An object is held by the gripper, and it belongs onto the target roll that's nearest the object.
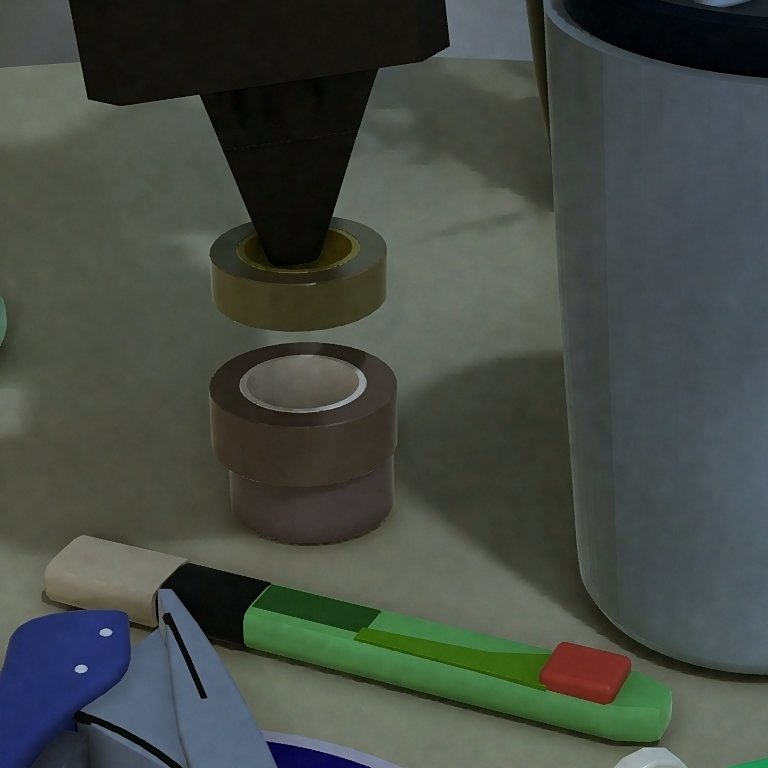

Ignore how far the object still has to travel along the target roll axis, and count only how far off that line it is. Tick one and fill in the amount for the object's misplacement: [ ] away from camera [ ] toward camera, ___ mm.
Away from camera, 4 mm
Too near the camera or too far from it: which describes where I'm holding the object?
Too far from it.
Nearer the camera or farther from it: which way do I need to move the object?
Nearer the camera.
